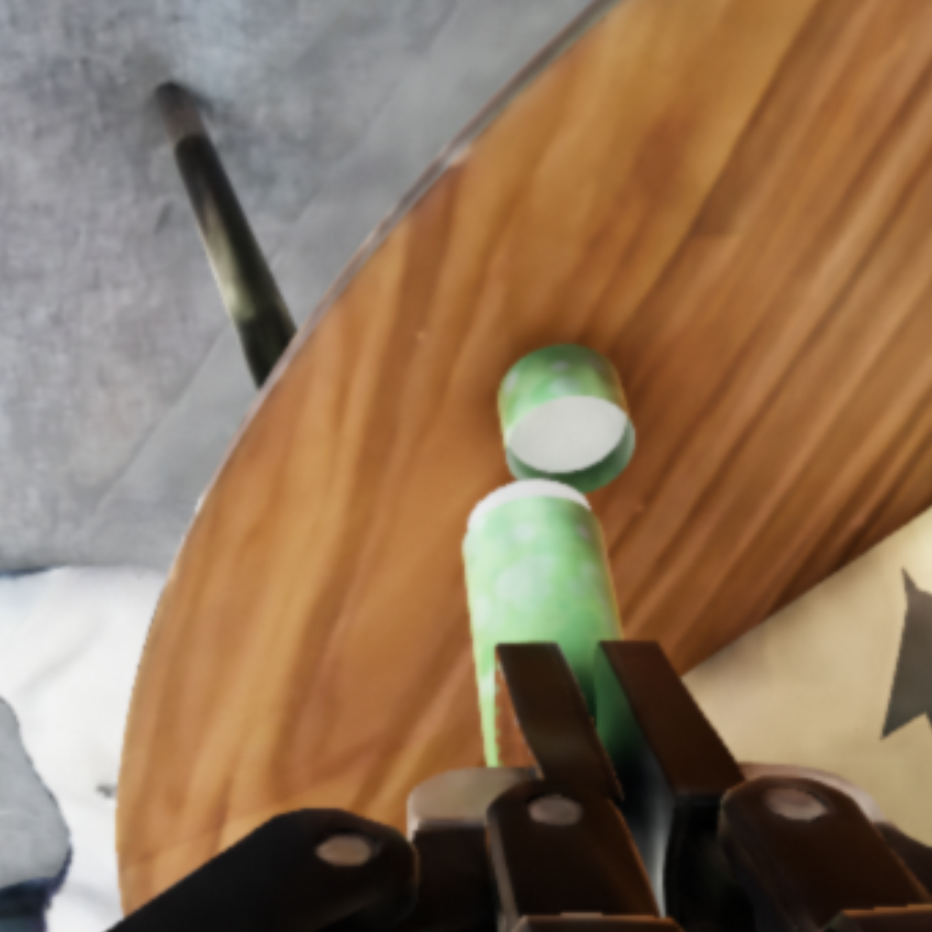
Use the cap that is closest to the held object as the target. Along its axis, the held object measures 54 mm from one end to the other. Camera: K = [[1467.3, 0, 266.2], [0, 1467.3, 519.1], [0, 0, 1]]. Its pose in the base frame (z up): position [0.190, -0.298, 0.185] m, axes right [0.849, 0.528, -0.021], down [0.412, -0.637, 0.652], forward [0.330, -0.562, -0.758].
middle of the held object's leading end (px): (528, 516)
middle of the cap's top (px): (566, 428)
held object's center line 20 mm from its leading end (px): (548, 637)
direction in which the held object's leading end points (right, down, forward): [0.00, -0.74, 0.67]
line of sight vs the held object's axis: 49 degrees
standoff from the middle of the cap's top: 22.2 mm
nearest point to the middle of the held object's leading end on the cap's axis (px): (588, 529)
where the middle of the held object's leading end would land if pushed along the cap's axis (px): (510, 416)

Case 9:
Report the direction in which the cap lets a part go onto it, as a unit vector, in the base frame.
[0.00, 0.00, -1.00]

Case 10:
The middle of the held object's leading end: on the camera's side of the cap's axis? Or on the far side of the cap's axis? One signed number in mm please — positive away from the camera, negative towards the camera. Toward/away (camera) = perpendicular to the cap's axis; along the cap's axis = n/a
-4.2

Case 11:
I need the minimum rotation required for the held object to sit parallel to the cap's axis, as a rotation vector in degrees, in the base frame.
[-6, -5, 0]

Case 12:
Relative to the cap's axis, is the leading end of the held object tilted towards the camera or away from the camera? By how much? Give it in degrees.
towards, 8 degrees

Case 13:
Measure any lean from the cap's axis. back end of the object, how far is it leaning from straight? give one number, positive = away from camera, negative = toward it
+8°

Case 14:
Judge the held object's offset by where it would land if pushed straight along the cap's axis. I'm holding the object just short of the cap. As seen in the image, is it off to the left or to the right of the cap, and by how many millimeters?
To the left, 7.4 mm

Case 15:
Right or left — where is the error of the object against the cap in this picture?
Left
